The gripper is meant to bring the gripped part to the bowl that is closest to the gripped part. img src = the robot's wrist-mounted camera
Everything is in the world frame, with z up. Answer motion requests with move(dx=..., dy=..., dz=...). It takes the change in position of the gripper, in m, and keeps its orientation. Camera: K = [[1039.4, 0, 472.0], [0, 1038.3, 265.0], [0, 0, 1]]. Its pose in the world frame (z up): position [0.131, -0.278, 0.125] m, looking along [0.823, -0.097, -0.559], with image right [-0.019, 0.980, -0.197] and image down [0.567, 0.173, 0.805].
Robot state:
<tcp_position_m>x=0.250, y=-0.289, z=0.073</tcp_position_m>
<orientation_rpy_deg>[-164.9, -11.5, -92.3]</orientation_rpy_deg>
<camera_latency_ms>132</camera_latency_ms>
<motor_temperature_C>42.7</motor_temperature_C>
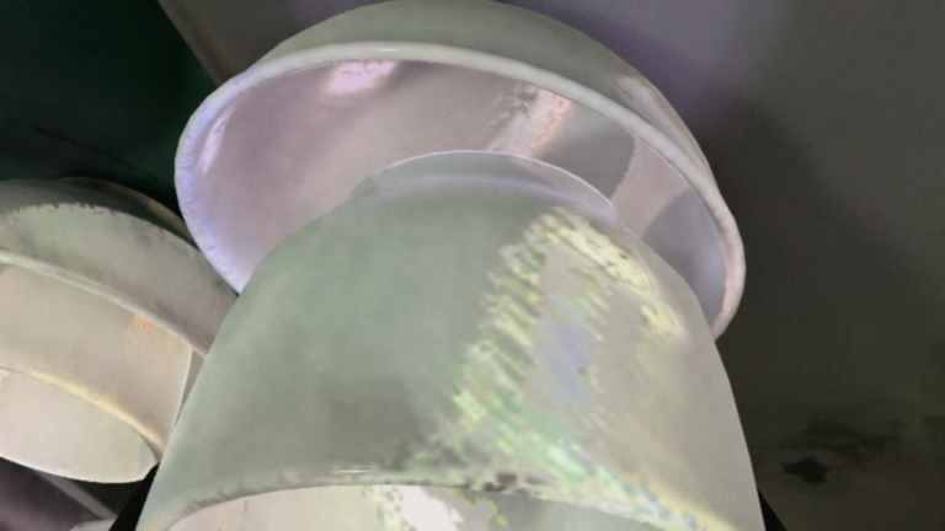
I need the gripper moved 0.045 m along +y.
move(dx=0.000, dy=0.045, dz=0.000)

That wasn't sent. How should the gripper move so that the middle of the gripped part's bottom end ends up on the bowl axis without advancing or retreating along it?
move(dx=0.014, dy=-0.006, dz=0.000)
